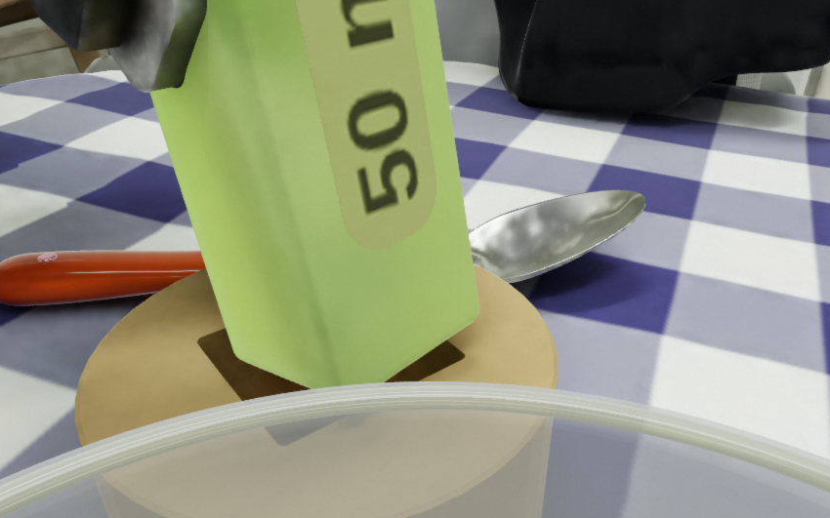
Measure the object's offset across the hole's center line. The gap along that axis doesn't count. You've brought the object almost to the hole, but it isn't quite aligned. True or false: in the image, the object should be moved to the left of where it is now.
True
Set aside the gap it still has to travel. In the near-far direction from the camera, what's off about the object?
It's too near the camera.
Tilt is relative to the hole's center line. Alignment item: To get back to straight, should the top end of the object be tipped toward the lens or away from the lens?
The top end should be tipped 8.7° toward the lens.
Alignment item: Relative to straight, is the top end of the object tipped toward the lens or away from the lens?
The top end is tipped 8.7° away from the lens.
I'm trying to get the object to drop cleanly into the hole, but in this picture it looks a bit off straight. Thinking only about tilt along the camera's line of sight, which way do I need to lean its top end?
Toward the camera
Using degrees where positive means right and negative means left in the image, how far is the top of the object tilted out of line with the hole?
-7.3°
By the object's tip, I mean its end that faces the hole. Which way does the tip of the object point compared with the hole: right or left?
Right
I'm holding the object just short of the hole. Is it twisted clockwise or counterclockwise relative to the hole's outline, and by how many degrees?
Counterclockwise, 10.9 degrees.
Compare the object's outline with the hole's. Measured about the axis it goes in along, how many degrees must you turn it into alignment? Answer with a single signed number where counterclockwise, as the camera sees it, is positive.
-10.9 degrees
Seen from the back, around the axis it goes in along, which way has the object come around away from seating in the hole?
Counterclockwise
